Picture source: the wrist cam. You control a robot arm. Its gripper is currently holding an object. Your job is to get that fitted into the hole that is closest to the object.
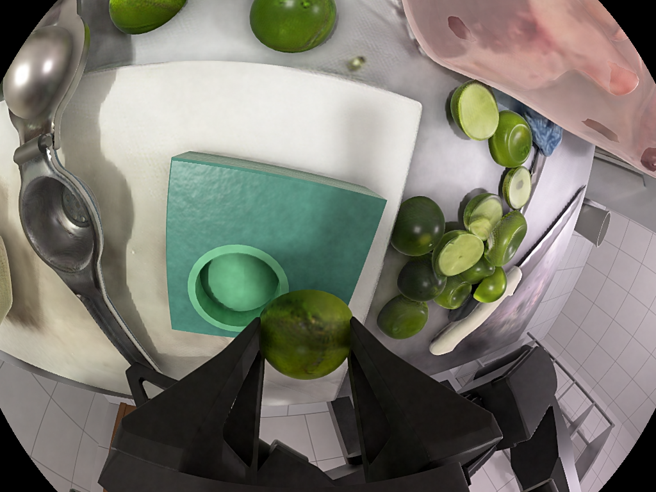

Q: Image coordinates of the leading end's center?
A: [305, 330]

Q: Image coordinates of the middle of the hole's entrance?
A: [237, 293]

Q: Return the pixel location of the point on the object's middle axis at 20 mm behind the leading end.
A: [308, 363]

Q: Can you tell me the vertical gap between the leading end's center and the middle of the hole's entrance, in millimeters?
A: 24.7 mm

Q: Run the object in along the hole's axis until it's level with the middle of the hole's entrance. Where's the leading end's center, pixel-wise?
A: [297, 298]

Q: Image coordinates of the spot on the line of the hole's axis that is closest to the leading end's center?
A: [235, 326]

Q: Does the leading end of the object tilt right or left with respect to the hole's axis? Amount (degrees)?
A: Right, 8 deg

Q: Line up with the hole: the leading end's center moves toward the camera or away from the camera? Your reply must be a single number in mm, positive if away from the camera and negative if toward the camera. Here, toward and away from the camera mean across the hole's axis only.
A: -5.9

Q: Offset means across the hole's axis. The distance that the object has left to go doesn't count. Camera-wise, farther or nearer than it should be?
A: Farther

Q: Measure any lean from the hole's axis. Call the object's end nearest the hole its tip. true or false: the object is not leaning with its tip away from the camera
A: false

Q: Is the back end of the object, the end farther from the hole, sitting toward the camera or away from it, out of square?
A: Toward the camera

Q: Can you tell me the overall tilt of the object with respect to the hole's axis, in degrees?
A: 8 deg
